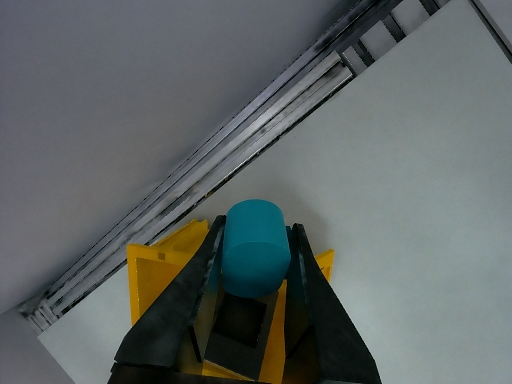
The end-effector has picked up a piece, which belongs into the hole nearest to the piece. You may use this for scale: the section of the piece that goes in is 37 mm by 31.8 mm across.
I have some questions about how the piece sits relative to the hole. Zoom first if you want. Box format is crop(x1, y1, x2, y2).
crop(140, 174, 350, 384)
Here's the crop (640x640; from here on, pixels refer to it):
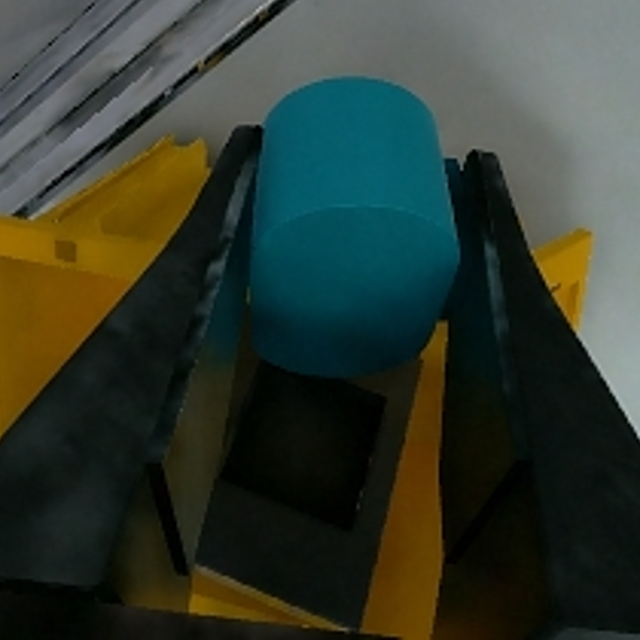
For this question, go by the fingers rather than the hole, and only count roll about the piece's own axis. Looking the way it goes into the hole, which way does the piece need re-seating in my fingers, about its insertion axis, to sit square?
Clockwise
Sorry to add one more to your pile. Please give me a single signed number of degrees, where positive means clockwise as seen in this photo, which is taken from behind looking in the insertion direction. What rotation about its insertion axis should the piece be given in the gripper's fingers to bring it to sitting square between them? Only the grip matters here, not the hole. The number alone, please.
6
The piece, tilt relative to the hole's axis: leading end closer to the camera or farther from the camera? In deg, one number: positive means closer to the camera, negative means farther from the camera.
4
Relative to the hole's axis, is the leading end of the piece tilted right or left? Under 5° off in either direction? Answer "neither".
neither
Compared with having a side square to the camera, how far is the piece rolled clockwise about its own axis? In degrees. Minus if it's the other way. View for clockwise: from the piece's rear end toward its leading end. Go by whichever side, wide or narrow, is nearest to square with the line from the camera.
-10
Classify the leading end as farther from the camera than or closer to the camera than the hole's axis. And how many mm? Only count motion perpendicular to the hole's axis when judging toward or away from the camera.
Farther, 10.0 mm
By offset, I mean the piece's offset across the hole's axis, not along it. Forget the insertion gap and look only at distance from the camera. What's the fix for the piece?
Move it toward the camera.
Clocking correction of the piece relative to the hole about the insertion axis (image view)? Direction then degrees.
CW 19 deg
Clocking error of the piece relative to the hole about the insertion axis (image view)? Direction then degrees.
CCW 19 deg
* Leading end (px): [333, 311]
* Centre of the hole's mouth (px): [304, 434]
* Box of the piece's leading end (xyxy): [300, 254, 367, 378]
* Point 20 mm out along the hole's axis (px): [306, 413]
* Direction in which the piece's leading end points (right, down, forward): [-0.10, 0.76, 0.64]
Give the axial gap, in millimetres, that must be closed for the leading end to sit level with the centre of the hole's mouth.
Unclear at this size: about 51 to 75 mm. A closer look would help.
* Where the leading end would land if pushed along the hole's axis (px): [319, 400]
